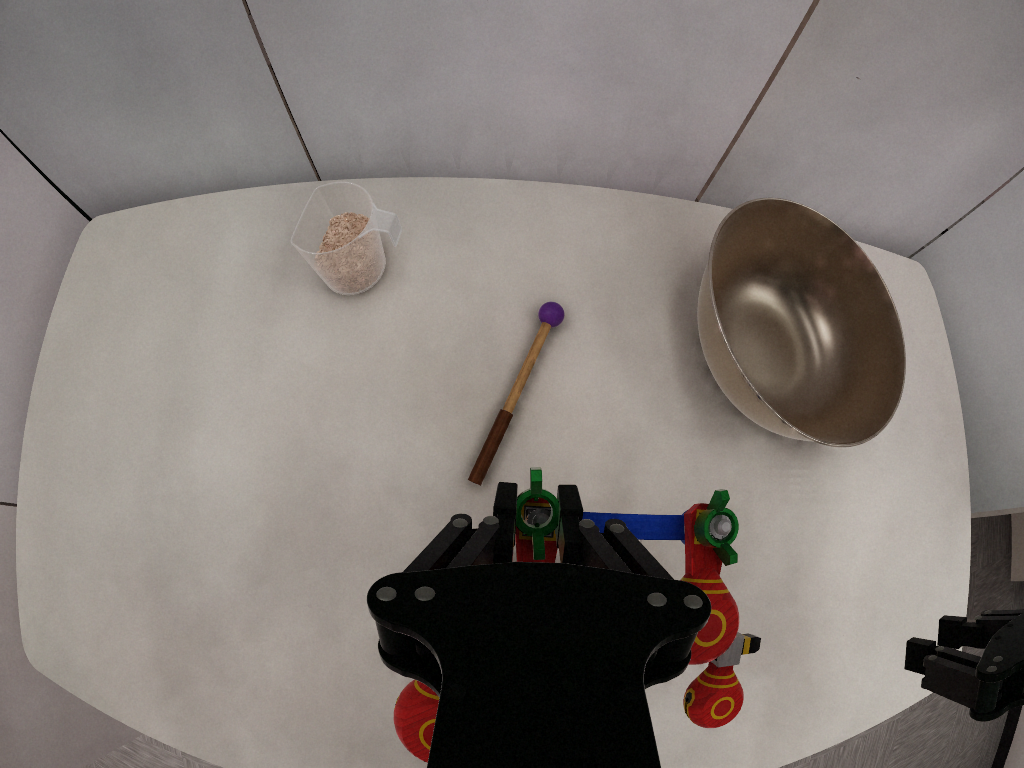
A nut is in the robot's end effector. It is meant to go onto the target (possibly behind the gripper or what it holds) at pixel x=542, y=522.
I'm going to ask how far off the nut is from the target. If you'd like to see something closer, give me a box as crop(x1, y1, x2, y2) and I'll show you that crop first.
crop(490, 460, 590, 560)
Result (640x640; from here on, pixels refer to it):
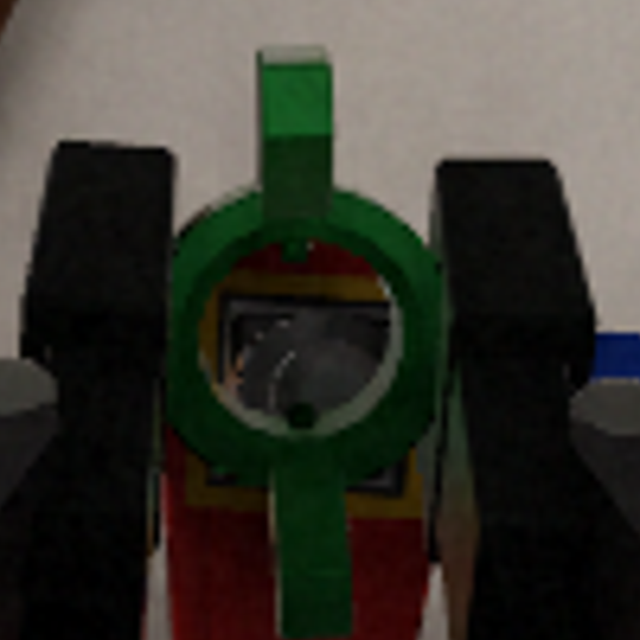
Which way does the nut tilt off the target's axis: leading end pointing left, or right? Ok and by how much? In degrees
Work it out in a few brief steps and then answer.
Leading end at (294,322)
10 mm back along its center line: (300,339)
If it were straight, that would be at (313,324)
The difference has a component of 12.6 px left
At about 17.4 px/mm, that's 12.6 / 17.4 = 0.7 mm
Its rear end leans asin(0.7 / 10) = 4° that way, so its leading end points right
Answer: 4° right
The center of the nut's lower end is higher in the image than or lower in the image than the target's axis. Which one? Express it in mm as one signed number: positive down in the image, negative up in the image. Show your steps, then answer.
Leading end at (294,322), target at (334,398)
Gap along the axis ≈ 1.4 mm
Pushed straight on, it lands at (291,321)
Its miss has a component of 77.0 px up in the image
Scale that way ≈ 16.15 px/mm
Offset = 77.0 / 16.15 = 4.8 mm
Answer: -4.8
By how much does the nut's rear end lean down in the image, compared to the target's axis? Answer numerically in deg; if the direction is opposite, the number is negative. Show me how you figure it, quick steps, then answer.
Leading end at (294,322)
10 mm back along its center line: (300,339)
If it were straight, that would be at (313,324)
The difference has a component of 15.4 px down in the image
At about 17.28 px/mm, that's 15.4 / 17.28 = 0.9 mm
Its rear end leans asin(0.9 / 10) = 5° that way, so its leading end points up in the image
Answer: 5
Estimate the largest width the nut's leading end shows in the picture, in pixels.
297
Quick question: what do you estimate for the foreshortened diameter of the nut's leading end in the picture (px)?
289
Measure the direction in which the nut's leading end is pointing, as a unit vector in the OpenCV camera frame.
[0.01, 0.18, 0.98]
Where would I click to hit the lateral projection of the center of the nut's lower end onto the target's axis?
(337,399)
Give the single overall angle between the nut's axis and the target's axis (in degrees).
7
